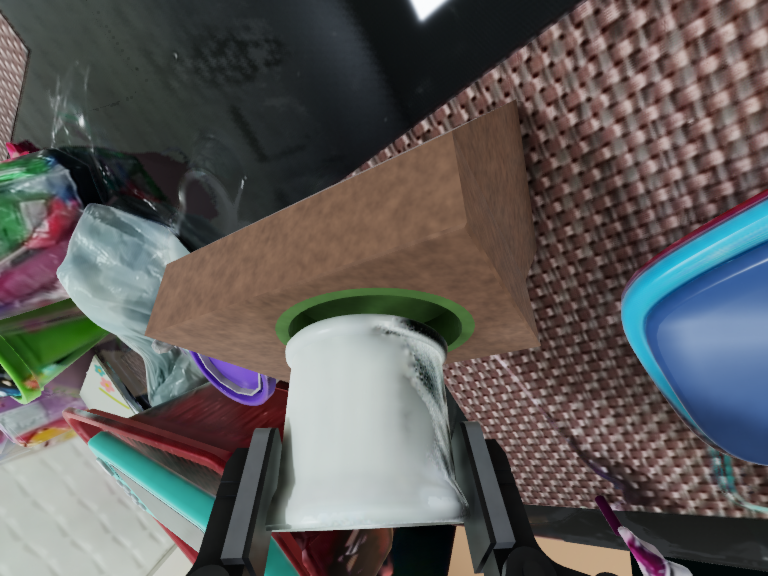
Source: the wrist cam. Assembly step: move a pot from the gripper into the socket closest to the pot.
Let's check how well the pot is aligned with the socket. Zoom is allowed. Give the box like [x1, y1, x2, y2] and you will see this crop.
[190, 176, 590, 576]
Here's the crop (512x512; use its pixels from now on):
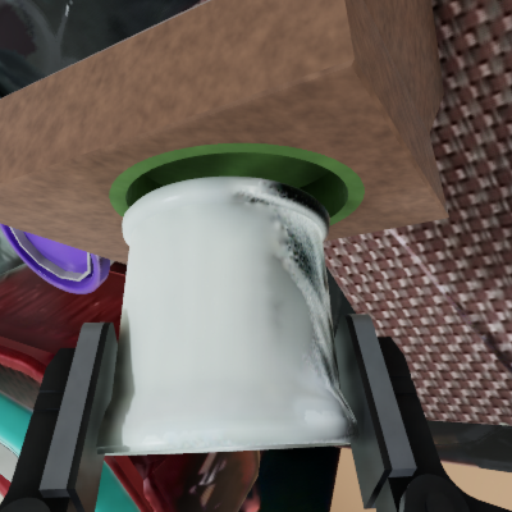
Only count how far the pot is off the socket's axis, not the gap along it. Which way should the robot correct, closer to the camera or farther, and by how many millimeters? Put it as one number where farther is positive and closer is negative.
-9 mm
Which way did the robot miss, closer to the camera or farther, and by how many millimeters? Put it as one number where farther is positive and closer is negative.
+9 mm
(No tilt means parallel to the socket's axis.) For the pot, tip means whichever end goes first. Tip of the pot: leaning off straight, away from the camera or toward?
Away
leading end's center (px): x=226, y=223
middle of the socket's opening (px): x=237, y=204
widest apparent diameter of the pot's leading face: 204 px
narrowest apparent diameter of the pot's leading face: 83 px
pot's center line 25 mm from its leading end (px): x=227, y=302
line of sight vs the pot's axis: 66°
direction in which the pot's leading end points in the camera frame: [-0.03, -0.84, 0.55]
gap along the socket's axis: 3 mm
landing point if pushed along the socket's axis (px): x=226, y=215
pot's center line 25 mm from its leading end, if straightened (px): x=226, y=303
